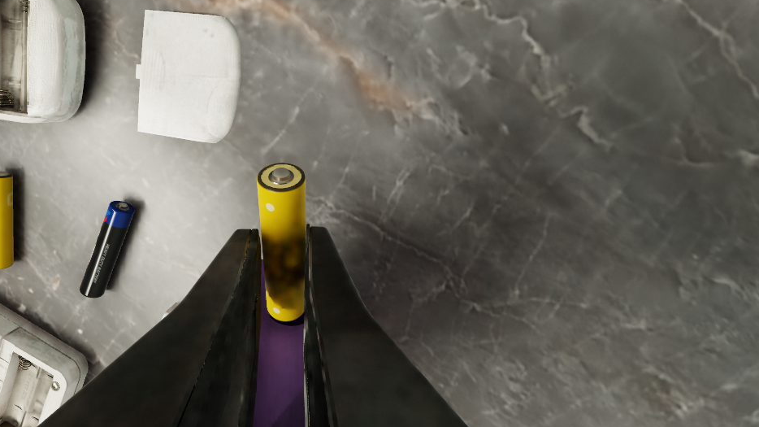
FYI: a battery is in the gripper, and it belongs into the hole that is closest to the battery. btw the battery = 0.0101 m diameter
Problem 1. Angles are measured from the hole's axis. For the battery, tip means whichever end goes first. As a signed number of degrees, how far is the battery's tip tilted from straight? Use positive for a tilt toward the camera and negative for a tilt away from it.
+2°

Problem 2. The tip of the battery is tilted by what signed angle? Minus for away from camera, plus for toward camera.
+2°

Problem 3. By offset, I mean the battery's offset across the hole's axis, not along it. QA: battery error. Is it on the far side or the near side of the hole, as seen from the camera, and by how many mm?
Near side, 4 mm

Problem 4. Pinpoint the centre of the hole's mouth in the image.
[292, 301]

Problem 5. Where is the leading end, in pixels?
[286, 307]

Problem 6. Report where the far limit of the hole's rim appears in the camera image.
[291, 279]

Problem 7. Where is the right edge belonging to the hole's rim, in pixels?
[319, 300]

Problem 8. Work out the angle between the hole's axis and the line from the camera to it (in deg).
36°

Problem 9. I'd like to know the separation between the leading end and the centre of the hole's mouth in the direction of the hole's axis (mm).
2 mm

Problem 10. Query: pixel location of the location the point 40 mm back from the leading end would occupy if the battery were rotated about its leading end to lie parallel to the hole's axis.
[282, 188]

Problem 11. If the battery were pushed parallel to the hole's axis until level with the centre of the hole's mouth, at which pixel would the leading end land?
[286, 313]

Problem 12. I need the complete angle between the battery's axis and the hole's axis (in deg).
2°
